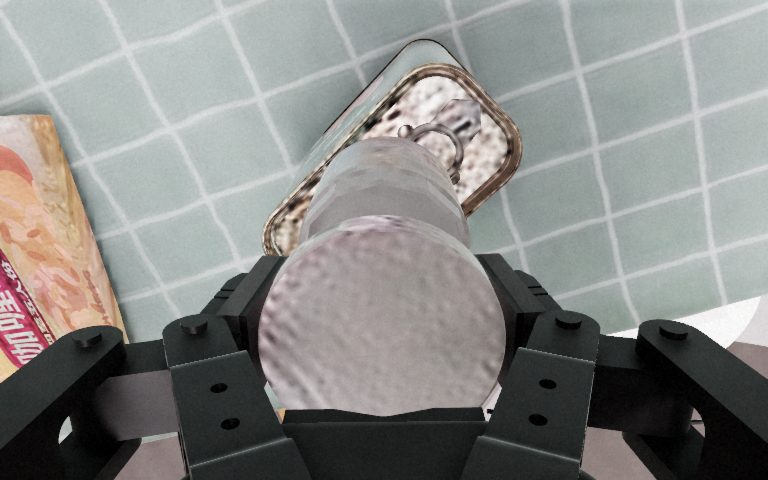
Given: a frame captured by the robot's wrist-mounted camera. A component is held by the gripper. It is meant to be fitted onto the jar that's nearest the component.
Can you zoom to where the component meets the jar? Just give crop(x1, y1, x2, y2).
crop(150, 80, 520, 450)
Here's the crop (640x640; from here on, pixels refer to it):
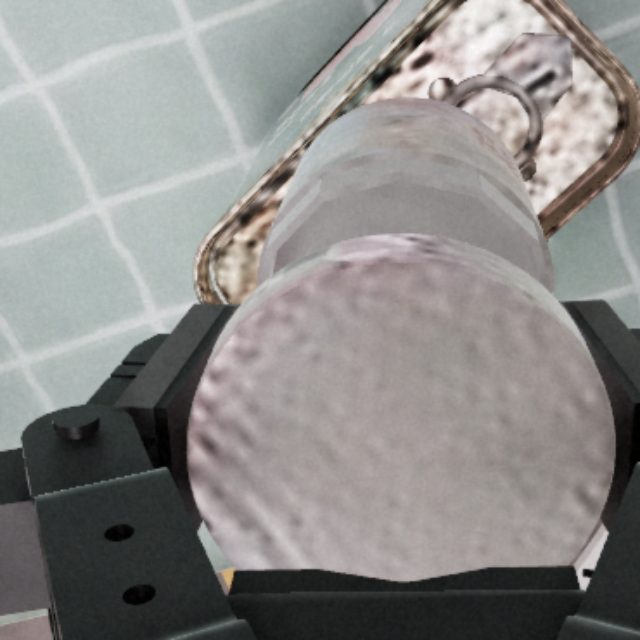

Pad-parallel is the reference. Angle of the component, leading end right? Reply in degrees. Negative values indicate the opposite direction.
0

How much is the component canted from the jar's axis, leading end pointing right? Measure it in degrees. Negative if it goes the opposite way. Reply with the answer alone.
-1

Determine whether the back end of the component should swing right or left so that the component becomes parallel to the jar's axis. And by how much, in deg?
left, 1°

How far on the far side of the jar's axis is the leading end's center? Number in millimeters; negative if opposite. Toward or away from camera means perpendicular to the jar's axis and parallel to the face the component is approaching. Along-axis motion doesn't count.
2.1

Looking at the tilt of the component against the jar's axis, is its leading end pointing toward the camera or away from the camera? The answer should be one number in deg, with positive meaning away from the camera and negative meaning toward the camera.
6

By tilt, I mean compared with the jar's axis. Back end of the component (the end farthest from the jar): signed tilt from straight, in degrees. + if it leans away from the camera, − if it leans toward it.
-6°

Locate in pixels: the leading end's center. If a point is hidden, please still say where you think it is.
(400, 423)

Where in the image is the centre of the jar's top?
(404, 315)

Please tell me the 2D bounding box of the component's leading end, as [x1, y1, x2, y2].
[201, 232, 600, 589]

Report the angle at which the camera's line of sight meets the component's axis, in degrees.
28°

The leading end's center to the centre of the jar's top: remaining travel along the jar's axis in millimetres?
27.5 mm

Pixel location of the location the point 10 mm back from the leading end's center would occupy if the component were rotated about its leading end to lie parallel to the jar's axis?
(399, 467)

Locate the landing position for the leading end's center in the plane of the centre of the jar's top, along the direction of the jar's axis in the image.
(404, 327)

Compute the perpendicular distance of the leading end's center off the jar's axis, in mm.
2.1 mm
